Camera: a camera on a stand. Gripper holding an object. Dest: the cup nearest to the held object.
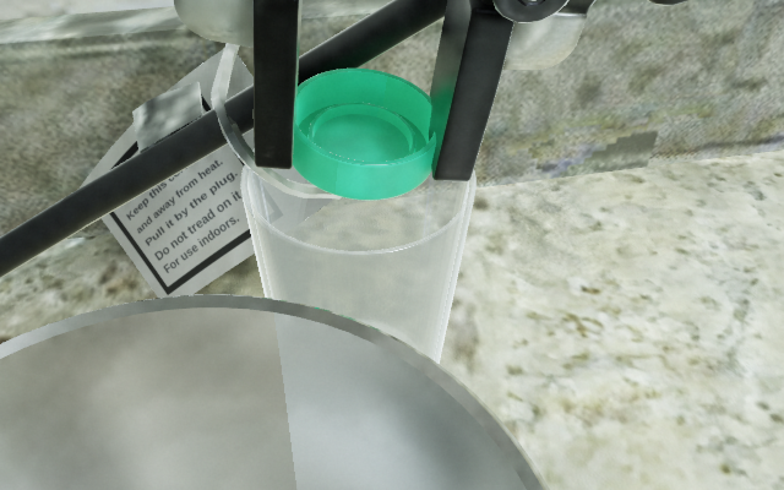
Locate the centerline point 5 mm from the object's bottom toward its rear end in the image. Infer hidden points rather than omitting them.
[363, 130]

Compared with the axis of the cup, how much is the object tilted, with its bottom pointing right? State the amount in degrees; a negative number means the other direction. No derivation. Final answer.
-5.8

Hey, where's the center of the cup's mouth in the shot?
[359, 173]

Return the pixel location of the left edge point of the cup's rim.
[247, 173]

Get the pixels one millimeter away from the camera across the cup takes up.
2.7

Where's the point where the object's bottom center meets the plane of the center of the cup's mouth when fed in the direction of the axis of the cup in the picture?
[361, 204]

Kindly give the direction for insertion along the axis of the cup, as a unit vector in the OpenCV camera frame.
[-0.03, 0.72, 0.69]

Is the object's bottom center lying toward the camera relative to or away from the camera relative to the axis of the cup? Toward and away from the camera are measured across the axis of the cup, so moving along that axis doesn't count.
Toward

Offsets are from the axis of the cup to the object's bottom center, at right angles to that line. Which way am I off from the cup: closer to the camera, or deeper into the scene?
Closer to the camera.

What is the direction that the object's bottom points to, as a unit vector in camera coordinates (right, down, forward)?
[-0.13, 0.67, 0.73]

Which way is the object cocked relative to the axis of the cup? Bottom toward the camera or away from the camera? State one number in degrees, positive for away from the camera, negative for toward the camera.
4.1

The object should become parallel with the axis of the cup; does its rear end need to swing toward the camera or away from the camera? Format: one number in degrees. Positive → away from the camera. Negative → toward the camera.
4.1

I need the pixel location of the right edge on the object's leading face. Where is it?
[434, 156]

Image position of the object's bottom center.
[360, 150]
